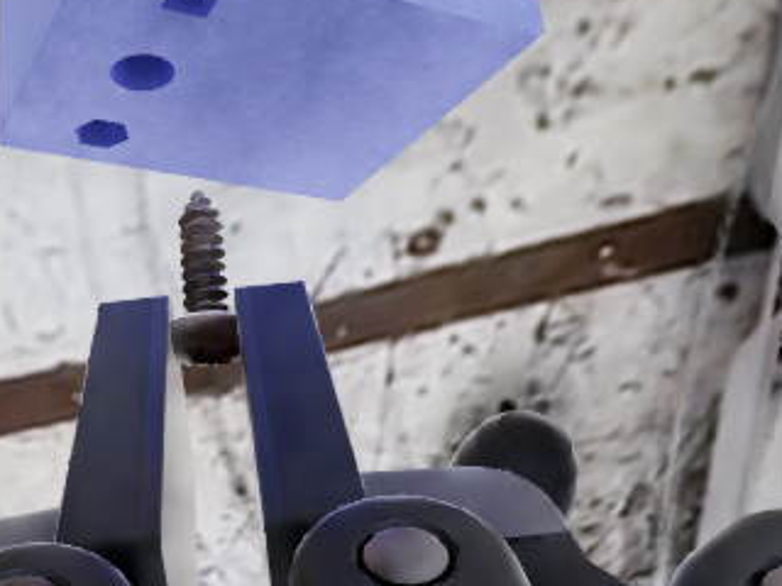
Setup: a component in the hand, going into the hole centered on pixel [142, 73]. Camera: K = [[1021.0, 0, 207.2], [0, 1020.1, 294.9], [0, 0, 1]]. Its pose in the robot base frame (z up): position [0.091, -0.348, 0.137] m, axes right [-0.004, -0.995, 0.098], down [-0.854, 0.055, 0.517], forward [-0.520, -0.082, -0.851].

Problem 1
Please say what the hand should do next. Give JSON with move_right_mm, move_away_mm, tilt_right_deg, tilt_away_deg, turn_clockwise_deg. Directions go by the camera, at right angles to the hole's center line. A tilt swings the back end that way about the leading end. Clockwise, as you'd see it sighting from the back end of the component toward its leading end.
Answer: {"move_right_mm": -4.8, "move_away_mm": -1.6, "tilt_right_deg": 0, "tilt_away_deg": 1, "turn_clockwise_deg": 0}
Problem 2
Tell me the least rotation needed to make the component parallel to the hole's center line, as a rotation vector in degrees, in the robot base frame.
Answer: [0, -1, 0]
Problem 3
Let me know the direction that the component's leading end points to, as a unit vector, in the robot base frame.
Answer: [0.59, -0.02, -0.80]
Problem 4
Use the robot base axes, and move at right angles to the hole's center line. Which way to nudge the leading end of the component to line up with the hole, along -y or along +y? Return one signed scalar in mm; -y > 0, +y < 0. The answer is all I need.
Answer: -4.9
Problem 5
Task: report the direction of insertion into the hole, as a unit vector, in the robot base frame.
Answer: [0.60, -0.03, -0.80]
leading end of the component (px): (197, 193)
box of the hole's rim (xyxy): [110, 54, 174, 91]
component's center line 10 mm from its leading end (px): (203, 288)
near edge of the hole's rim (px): (140, 53)
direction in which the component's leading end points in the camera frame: [-0.06, -0.92, 0.38]
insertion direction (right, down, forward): [-0.06, -0.93, 0.37]
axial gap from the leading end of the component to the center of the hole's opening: 12.9 mm
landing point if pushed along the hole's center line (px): (190, 80)
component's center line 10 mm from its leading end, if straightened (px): (203, 288)
